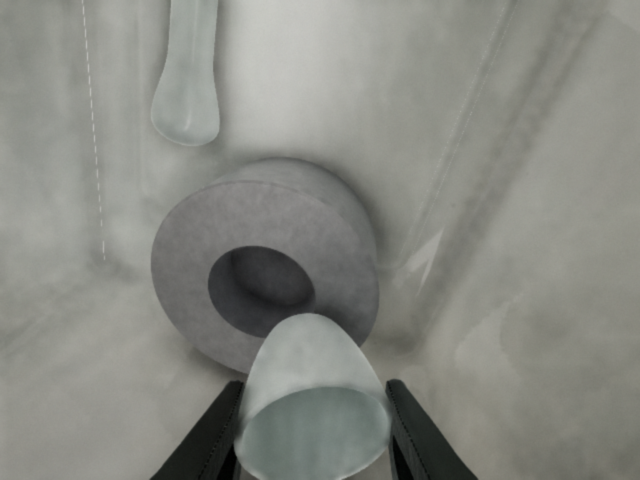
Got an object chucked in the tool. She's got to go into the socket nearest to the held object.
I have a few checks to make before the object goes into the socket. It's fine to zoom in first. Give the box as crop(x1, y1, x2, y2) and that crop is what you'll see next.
crop(120, 140, 460, 480)
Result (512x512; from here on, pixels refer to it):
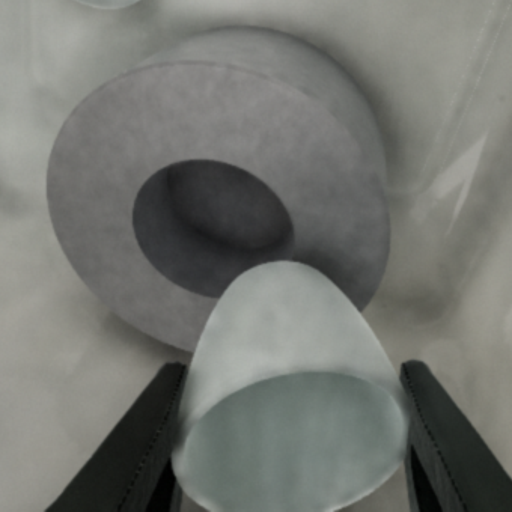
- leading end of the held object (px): (278, 303)
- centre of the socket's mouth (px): (212, 234)
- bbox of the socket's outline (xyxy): [132, 159, 294, 298]
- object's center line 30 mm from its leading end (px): (292, 413)
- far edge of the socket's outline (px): (194, 293)
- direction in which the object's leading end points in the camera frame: [-0.14, -0.42, 0.90]
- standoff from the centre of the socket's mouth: 4.9 mm
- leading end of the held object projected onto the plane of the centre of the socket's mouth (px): (281, 289)
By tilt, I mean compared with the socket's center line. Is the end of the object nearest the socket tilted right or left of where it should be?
left
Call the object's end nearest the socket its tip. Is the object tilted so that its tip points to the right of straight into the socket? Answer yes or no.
no
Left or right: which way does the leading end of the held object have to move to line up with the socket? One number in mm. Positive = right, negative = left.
-21.5
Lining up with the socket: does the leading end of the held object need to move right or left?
left
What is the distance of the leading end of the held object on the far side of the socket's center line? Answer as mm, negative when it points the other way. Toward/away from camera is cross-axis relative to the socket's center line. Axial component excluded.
9.5
